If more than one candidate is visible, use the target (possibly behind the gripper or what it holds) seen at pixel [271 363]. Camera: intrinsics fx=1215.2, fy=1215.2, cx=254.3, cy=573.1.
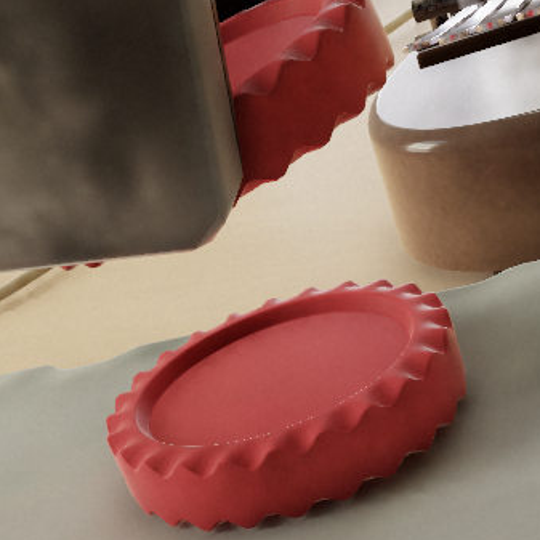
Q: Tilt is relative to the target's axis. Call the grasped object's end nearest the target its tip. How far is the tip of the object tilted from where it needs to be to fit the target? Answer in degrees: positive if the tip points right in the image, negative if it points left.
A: +9°
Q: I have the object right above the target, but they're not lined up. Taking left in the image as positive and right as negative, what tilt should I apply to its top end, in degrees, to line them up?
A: -9°
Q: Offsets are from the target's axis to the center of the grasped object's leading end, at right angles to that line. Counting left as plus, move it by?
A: 1.6 mm
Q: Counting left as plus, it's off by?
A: -1.6 mm
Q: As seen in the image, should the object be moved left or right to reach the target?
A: Left
